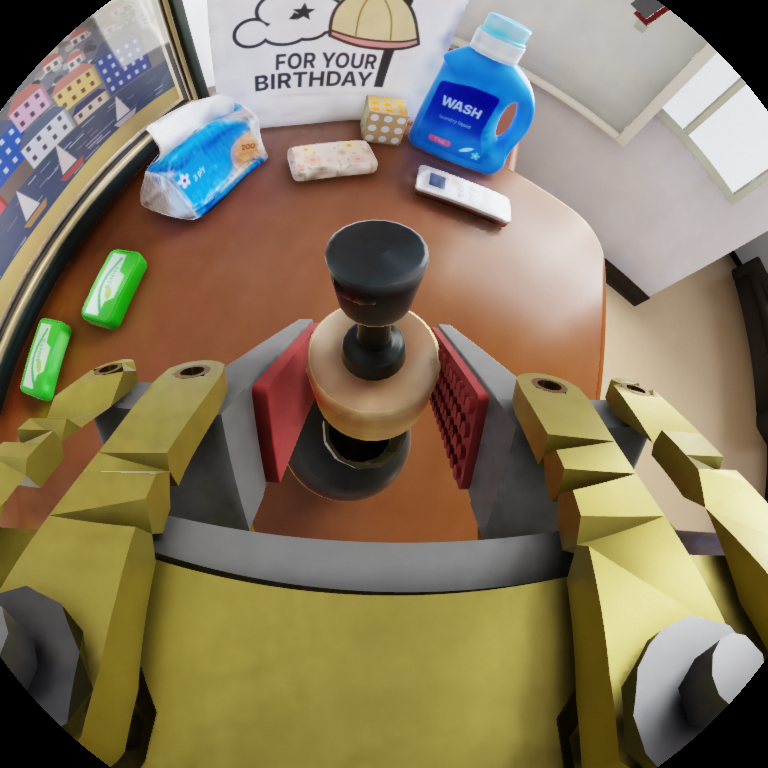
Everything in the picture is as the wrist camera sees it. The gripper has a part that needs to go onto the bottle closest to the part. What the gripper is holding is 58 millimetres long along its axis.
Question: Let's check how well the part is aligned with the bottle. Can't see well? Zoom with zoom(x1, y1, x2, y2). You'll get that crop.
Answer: zoom(210, 120, 620, 530)
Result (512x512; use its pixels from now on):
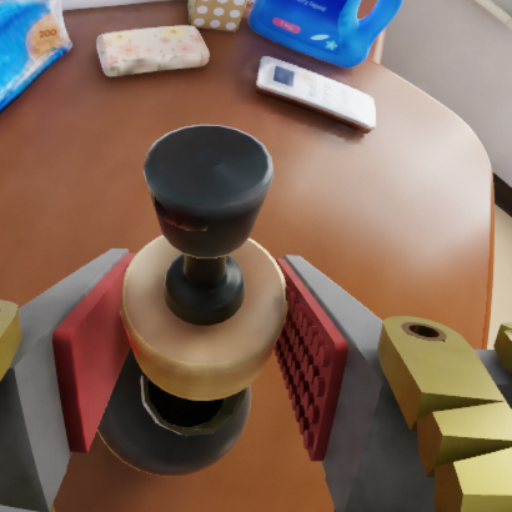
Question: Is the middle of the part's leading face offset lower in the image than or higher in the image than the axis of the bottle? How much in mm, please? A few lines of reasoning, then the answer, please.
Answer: Leading end at (202, 333), bottle at (194, 383)
Gap along the axis ≈ 17.3 mm
Pushed straight on, it lands at (192, 345)
Its miss has a component of 38.2 px toward the top of the picture
Scale that way ≈ 3.29 px/mm
Offset = 38.2 / 3.29 = 11.6 mm
Answer: 11.6 mm higher
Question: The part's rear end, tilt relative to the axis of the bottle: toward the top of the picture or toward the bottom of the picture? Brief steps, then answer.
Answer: Leading end at (202, 333)
50 mm back along its center line: (207, 196)
If it were straight, that would be at (265, 265)
The difference has a component of 69.1 px toward the top of the picture
At about 5.83 px/mm, that's 69.1 / 5.83 = 11.9 mm
Its rear end leans asin(11.9 / 50) = 14° that way, so its leading end points toward the bottom of the picture
Answer: up
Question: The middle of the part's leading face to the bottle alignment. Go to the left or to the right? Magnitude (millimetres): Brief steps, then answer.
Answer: Leading end at (202, 333), bottle at (194, 383)
Gap along the axis ≈ 17.3 mm
Pushed straight on, it lands at (192, 345)
Its miss has a component of 3.0 px to the left
Scale that way ≈ 3.28 px/mm
Offset = 3.0 / 3.28 = 0.9 mm
Answer: 0.9 mm right
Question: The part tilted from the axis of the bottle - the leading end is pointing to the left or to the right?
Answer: right
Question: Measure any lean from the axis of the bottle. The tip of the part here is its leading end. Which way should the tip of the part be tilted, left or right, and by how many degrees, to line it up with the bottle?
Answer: Left, 10 degrees
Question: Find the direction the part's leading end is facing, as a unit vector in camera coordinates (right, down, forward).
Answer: [-0.05, 0.44, 0.90]
